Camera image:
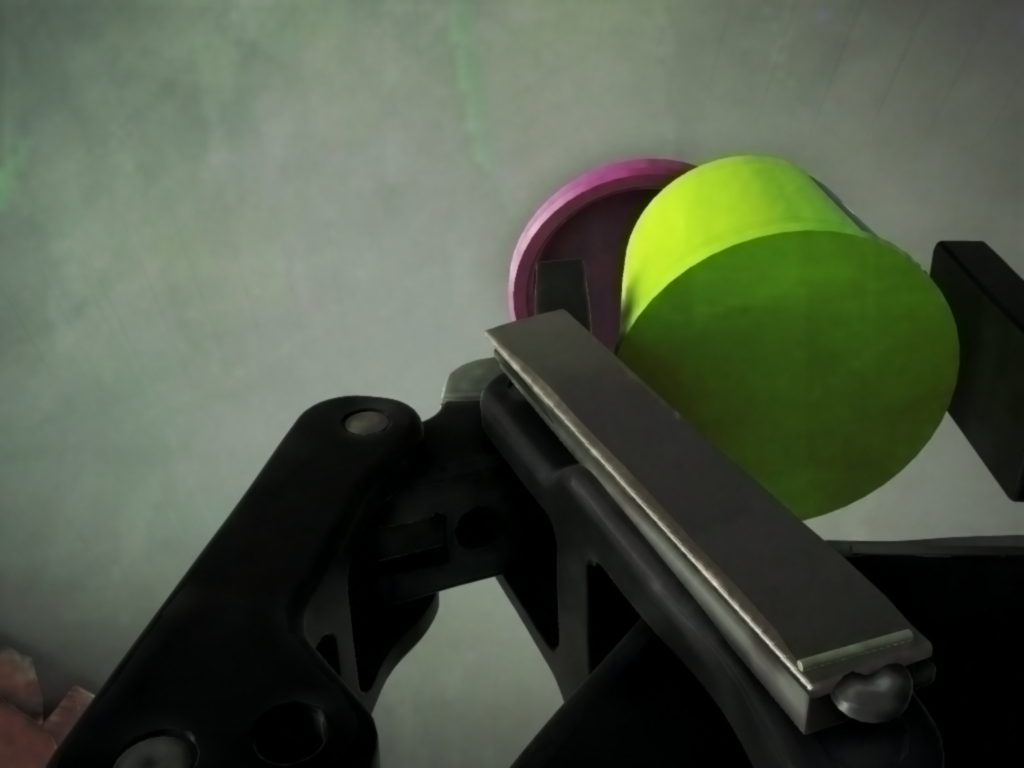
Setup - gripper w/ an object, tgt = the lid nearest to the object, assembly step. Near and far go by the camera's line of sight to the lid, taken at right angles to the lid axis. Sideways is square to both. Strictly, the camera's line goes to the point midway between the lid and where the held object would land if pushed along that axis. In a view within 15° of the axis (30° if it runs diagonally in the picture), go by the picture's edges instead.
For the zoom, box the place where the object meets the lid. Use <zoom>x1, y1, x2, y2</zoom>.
<zoom>420, 0, 1010, 590</zoom>
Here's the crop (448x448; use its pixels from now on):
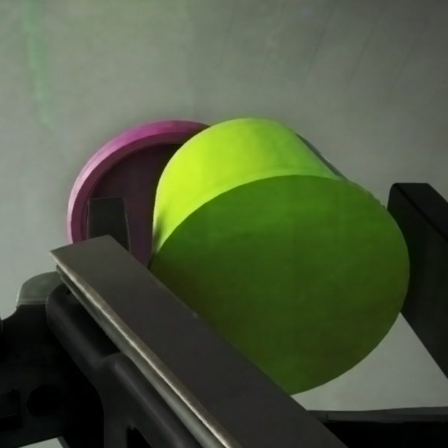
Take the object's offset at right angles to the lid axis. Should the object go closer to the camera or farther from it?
Farther
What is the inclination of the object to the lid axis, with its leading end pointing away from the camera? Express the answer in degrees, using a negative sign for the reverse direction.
2
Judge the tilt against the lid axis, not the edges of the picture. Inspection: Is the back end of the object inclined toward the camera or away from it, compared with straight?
The back end is inclined 2° toward the camera.
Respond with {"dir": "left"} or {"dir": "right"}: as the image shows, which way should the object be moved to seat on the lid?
{"dir": "left"}
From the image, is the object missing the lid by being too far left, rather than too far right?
No
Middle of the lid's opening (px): (166,220)
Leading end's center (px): (237,194)
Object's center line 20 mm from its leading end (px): (254,229)
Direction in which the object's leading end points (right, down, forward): [0.00, -0.47, 0.88]
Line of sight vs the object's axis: 24 deg
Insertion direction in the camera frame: [0.00, -0.50, 0.87]
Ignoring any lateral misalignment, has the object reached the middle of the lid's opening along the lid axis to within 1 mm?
No
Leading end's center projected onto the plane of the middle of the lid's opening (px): (225,166)
